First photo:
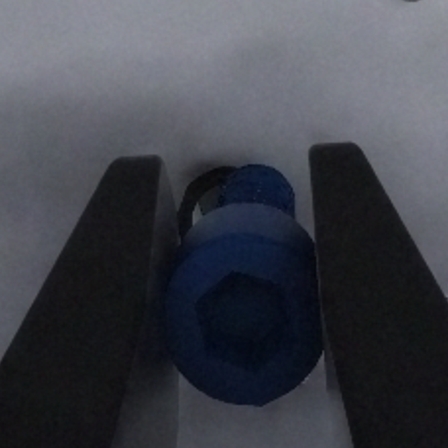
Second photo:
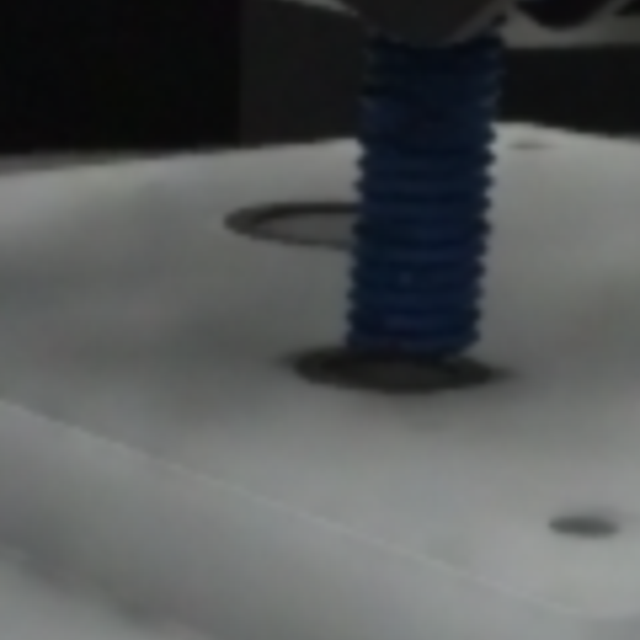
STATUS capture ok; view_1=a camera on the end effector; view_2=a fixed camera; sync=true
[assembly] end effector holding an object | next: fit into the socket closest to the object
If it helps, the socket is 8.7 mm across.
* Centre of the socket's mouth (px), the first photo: (231, 224)
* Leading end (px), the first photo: (256, 201)
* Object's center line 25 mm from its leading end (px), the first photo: (245, 303)
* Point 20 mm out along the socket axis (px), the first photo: (221, 306)
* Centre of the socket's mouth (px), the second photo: (390, 368)
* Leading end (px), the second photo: (411, 343)
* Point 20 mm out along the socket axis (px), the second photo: (409, 29)
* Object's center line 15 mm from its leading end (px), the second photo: (431, 82)
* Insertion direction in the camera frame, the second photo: [-0.02, 0.92, 0.39]
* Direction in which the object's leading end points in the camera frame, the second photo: [-0.04, 0.92, 0.38]
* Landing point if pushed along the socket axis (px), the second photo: (408, 384)
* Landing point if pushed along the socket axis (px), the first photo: (256, 193)
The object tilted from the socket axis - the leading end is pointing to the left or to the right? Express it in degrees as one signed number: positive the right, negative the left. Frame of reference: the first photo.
1
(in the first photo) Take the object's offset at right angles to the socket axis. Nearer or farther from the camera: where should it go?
farther
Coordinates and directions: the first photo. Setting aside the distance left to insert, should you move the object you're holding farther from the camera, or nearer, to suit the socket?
Farther
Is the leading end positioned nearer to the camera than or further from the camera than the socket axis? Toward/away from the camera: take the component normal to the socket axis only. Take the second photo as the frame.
Nearer
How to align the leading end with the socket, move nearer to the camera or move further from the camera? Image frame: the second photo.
Further
